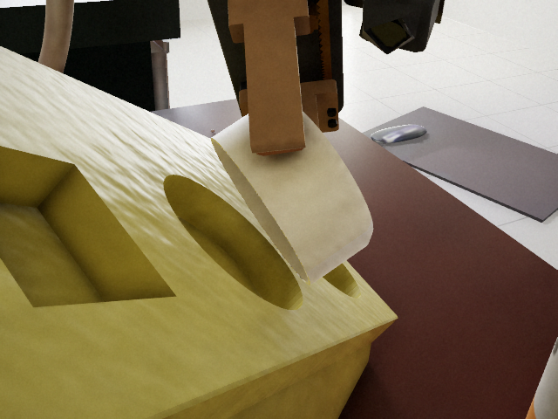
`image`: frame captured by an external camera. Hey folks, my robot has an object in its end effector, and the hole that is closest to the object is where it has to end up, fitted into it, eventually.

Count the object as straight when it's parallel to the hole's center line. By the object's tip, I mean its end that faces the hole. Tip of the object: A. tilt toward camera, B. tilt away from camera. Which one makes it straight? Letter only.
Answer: B
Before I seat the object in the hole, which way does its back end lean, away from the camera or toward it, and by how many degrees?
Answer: Away from the camera, by 17.4 degrees.
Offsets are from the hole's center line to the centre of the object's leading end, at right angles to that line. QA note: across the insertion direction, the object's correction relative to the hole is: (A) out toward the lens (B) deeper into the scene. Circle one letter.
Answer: B
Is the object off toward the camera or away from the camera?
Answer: toward the camera
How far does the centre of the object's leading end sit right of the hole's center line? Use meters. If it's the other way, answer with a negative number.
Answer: -0.0006
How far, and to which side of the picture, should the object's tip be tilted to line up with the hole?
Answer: 11.9° to the right
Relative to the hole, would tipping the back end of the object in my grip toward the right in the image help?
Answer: No
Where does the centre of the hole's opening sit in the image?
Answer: (236, 239)
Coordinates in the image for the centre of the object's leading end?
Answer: (259, 212)
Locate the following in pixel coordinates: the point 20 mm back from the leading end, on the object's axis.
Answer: (315, 174)
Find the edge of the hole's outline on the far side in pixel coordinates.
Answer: (251, 223)
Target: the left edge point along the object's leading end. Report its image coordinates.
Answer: (210, 139)
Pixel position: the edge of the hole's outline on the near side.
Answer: (215, 261)
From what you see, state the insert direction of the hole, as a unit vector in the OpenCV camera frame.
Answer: [-0.68, 0.70, 0.19]
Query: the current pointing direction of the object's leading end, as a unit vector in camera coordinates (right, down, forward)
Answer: [-0.82, 0.56, -0.11]
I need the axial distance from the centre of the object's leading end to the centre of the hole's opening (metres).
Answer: 0.0123 m
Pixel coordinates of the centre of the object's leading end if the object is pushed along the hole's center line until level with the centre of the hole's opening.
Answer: (231, 241)
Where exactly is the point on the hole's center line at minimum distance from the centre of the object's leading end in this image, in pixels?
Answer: (263, 211)
